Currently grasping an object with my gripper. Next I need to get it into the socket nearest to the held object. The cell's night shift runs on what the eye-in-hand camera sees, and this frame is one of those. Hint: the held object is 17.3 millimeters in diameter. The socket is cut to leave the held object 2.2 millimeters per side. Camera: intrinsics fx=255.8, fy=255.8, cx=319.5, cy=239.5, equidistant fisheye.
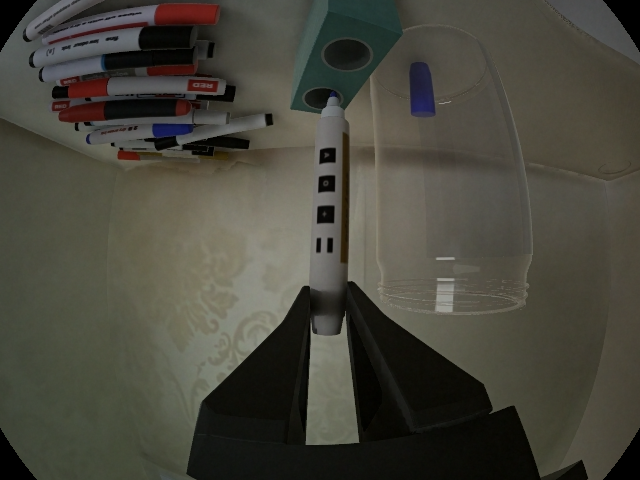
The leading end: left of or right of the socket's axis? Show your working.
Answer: Leading end at (333, 92), socket at (322, 99)
Gap along the axis ≈ 0.4 mm
Pushed straight in, it lands at (333, 91)
Its miss has a component of 10.6 px right
Scale that way ≈ 1.74 px/mm
Offset = 10.6 / 1.74 = 6.1 mm
Final answer: right
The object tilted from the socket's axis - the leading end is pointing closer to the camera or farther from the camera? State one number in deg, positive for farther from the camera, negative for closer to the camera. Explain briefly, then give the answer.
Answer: Leading end at (333, 92)
50 mm back along its center line: (331, 170)
If it were straight, that would be at (332, 172)
The difference has a component of 1.9 px closer to the camera
At about 0.7 px/mm, that's 1.9 / 0.7 = 2.7 mm
Its back end leans asin(2.7 / 50) = 3° that way, so its leading end points farther from the camera
Final answer: +3
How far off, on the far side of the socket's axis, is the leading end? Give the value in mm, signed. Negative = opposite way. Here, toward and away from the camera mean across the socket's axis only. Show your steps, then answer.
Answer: Leading end at (333, 92), socket at (322, 99)
Gap along the axis ≈ 0.4 mm
Pushed straight in, it lands at (333, 91)
Its miss has a component of 7.8 px closer to the camera
Scale that way ≈ 1.0 px/mm
Offset = 7.8 / 1.0 = 7.8 mm
Final answer: -7.8
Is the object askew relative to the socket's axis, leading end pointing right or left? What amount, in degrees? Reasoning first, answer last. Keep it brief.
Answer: Leading end at (333, 92)
50 mm back along its center line: (331, 170)
If it were straight, that would be at (332, 172)
The difference has a component of 1.1 px left
At about 2.06 px/mm, that's 1.1 / 2.06 = 0.5 mm
Its back end leans asin(0.5 / 50) = 1° that way, so its leading end points right
Final answer: right, 1°
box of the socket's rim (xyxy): [304, 88, 341, 108]
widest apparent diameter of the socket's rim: 37 px
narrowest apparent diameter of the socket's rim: 21 px
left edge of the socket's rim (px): (304, 99)
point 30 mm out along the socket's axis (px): (321, 142)
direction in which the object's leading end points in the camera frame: [0.04, -0.99, 0.14]
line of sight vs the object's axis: 49°
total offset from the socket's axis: 9.9 mm
